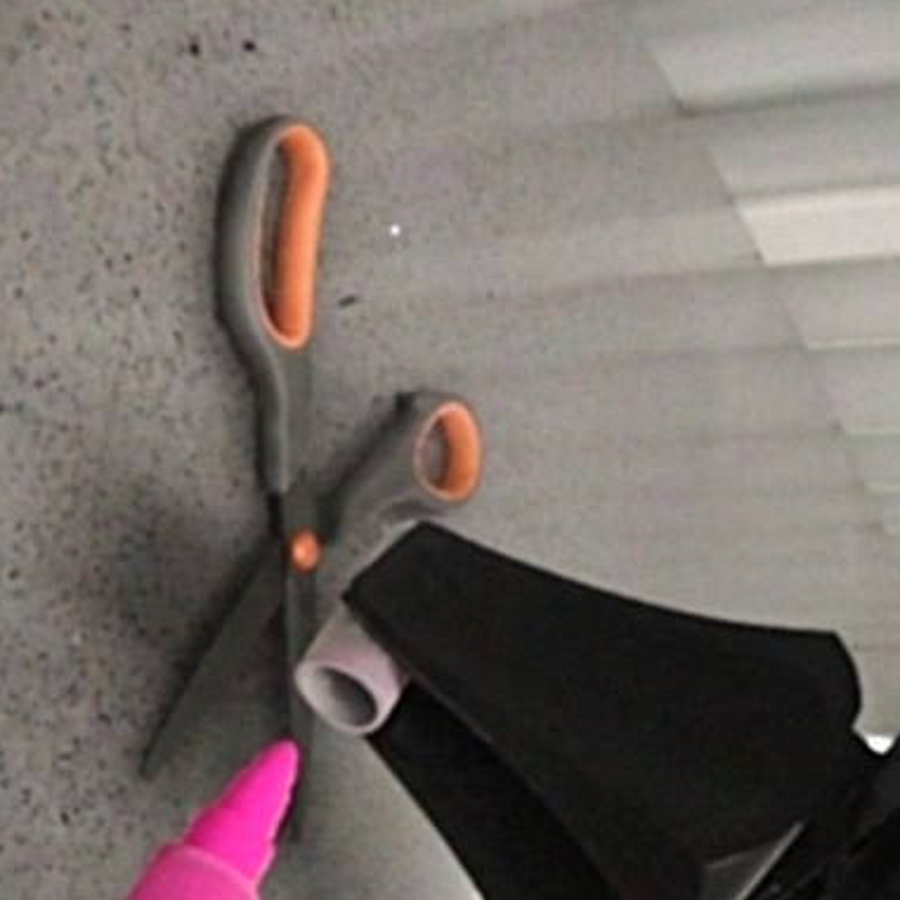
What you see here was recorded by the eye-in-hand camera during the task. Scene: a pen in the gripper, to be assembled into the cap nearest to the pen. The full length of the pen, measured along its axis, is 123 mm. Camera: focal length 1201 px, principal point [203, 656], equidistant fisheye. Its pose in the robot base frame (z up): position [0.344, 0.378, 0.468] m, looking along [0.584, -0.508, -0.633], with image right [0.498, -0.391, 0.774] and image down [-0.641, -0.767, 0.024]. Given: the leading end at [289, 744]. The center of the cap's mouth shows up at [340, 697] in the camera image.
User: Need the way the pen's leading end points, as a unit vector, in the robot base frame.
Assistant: [1.00, 0.05, -0.01]

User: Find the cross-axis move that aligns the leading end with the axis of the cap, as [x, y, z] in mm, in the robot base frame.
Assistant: [-0.1, -0.5, 2.9]

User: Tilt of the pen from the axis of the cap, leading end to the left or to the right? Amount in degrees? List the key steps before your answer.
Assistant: Leading end at [289, 744]
20 mm back along its center line: [225, 850]
If it were straight, that would be at [218, 848]
The difference has a component of 6.0 px to the right
At about 7.38 px/mm, that's 6.0 / 7.38 = 0.8 mm
Its tail end leans asin(0.8 / 20) = 2° that way, so its leading end points to the left
=> left, 2°

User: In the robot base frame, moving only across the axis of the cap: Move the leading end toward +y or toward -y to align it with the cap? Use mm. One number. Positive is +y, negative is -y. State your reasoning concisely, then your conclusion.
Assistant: Move to the right ≈ 2.4 mm, along [0.00, -0.69, 0.72]
Move further from the camera ≈ -1.6 mm, along [0.06, -0.72, -0.69]
y: 2.4 × -0.69 + -1.6 × -0.72 = -0.5 mm
=> -0.5

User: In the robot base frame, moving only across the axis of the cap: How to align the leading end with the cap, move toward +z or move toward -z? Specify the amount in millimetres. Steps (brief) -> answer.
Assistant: Move to the right ≈ 2.4 mm, along [0.00, -0.69, 0.72]
Move further from the camera ≈ -1.6 mm, along [0.06, -0.72, -0.69]
z: 2.4 × 0.72 + -1.6 × -0.69 = 2.8 mm
=> +z, 2.8 mm
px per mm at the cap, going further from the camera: 3.9
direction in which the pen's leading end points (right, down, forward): [0.47, -0.68, 0.57]
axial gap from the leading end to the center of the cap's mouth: 10.7 mm
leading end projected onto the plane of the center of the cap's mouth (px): [323, 693]
